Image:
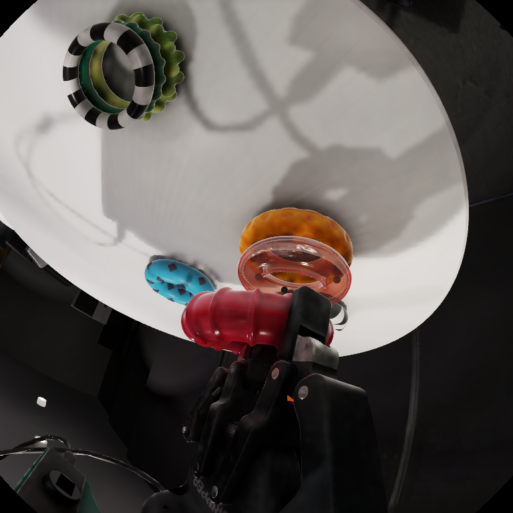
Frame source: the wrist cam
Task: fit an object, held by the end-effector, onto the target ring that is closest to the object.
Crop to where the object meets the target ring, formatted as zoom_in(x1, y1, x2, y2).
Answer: zoom_in(90, 200, 360, 470)
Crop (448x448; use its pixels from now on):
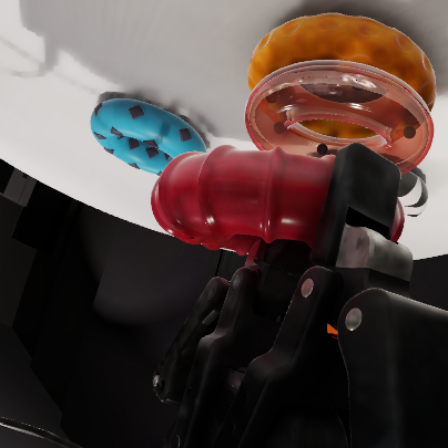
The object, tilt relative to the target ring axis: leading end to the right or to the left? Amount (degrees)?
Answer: left, 6°
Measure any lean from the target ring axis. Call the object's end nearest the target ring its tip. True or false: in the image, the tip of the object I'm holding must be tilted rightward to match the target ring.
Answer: True
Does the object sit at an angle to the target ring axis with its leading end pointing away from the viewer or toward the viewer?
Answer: toward
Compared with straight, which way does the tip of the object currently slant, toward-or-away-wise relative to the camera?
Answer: Toward the camera
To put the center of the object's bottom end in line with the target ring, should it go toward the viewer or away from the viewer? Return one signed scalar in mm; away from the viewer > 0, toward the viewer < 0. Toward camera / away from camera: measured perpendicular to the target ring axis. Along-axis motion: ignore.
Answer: 2.7
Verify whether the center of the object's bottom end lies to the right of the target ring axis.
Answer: no
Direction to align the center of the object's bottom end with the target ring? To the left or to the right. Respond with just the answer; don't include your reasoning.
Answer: right
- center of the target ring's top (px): x=334, y=153
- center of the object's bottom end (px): x=280, y=178
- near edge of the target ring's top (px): x=347, y=110
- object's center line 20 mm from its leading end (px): x=275, y=227
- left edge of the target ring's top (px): x=251, y=137
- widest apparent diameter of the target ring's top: 166 px
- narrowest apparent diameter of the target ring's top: 74 px
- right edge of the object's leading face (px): x=379, y=187
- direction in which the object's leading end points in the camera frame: [0.11, -0.87, 0.48]
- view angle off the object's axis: 74°
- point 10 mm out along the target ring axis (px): x=330, y=175
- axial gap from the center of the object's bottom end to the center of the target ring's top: 16.6 mm
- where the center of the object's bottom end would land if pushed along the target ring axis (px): x=289, y=142
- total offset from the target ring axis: 19.6 mm
